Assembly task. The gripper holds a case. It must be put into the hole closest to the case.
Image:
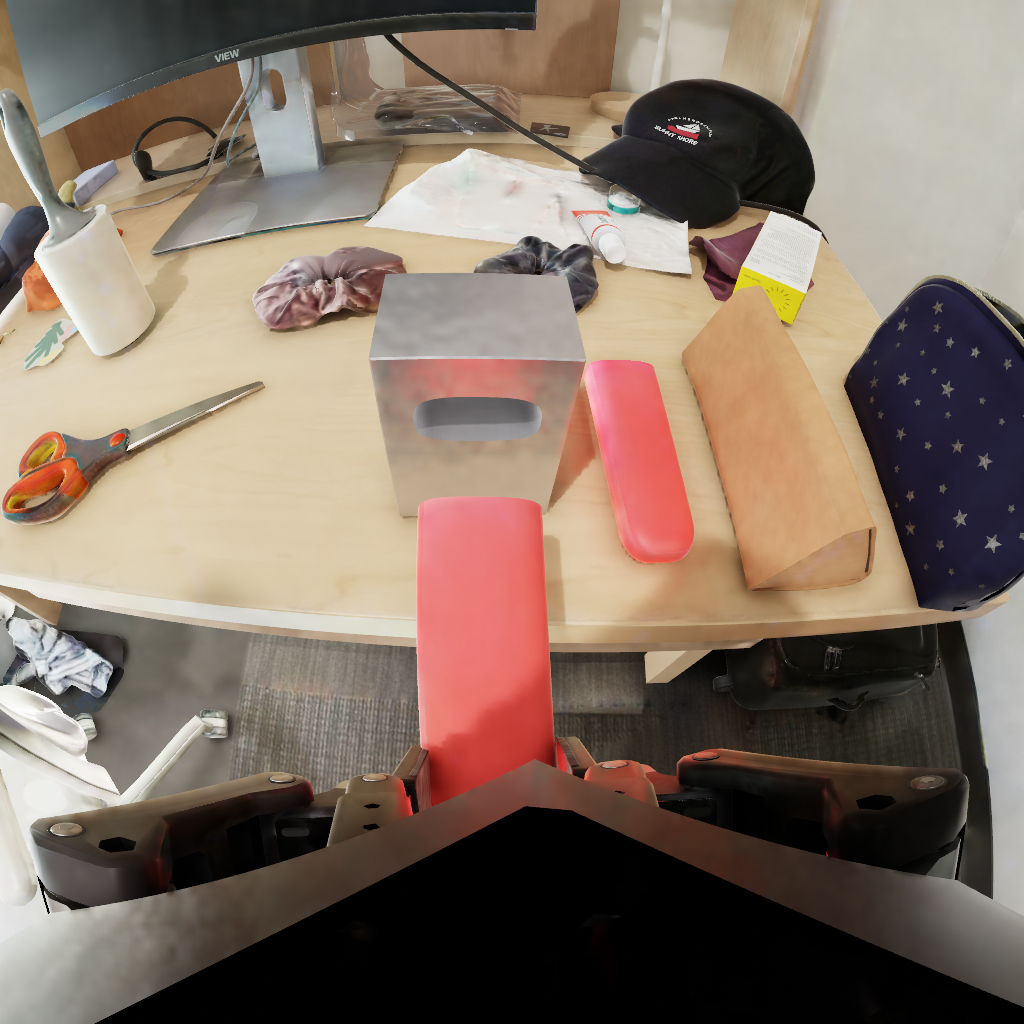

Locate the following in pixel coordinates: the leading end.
(480, 512)
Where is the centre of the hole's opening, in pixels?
(477, 419)
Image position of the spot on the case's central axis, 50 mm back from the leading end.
(484, 653)
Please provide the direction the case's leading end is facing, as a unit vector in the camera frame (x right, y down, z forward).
[-0.05, -0.84, 0.54]
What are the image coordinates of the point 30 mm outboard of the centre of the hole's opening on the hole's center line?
(479, 488)
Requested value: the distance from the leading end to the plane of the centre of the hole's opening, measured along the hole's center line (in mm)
33.4 mm
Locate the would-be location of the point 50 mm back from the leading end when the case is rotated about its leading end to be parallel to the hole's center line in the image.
(485, 655)
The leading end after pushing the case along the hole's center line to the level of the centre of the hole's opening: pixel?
(478, 436)
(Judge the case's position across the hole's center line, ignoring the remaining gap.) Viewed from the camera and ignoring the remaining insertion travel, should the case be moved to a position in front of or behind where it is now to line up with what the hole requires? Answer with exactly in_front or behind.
in_front
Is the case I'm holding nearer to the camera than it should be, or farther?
It's farther than it should be.
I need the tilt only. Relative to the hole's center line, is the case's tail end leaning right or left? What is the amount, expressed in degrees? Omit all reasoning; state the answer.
0°
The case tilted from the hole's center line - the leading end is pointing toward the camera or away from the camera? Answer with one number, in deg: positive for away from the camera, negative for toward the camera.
2
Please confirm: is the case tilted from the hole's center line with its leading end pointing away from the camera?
yes
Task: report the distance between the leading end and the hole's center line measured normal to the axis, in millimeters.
9.8 mm
